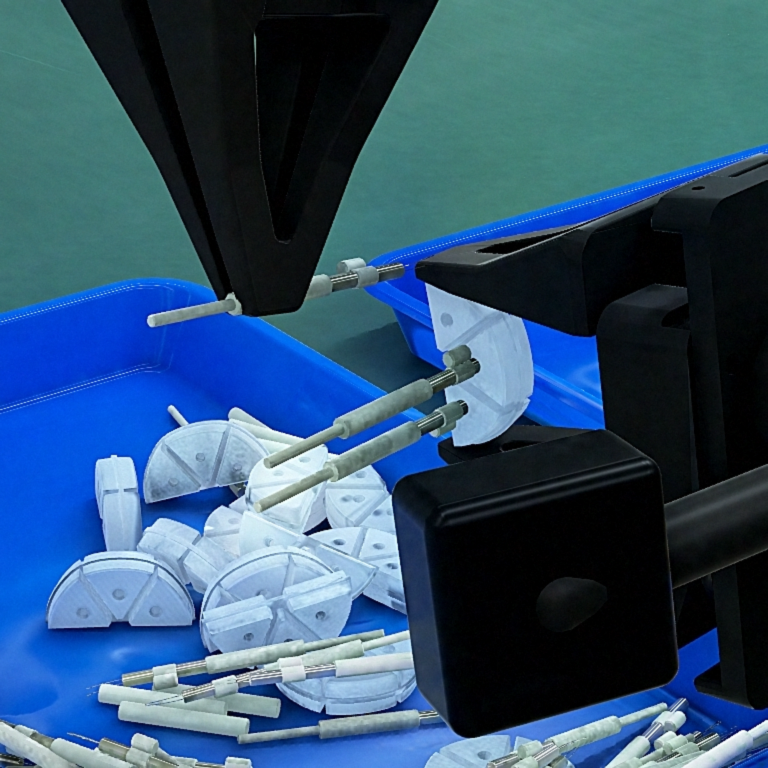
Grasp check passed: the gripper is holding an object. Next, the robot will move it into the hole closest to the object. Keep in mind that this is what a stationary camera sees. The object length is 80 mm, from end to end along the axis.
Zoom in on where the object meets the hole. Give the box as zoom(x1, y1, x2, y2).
zoom(330, 180, 520, 370)
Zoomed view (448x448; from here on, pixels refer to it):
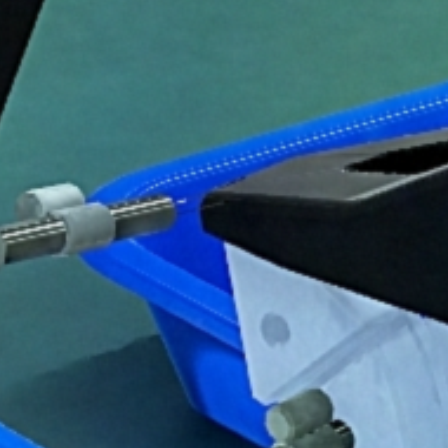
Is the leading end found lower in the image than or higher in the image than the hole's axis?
Higher
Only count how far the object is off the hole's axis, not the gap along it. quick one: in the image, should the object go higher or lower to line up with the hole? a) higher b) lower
b
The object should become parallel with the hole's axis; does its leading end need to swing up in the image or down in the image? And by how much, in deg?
Up, 7.3 deg
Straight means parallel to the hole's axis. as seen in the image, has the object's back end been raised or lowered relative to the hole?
it's been raised.
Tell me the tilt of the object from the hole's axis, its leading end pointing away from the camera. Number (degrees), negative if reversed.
3.0
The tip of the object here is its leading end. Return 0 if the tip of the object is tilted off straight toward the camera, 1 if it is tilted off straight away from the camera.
1
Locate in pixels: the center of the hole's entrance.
(277, 330)
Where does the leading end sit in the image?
(242, 188)
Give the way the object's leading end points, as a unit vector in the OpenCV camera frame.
[0.69, -0.18, 0.70]
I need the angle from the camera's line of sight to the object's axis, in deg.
43.6 deg
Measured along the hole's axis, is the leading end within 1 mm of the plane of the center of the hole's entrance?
Yes
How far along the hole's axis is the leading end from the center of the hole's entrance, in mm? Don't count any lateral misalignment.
0.1 mm
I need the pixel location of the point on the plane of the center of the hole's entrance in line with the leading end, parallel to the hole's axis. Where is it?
(243, 187)
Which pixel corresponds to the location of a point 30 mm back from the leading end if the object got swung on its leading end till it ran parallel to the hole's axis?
(16, 280)
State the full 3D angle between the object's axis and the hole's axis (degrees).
7.9 deg
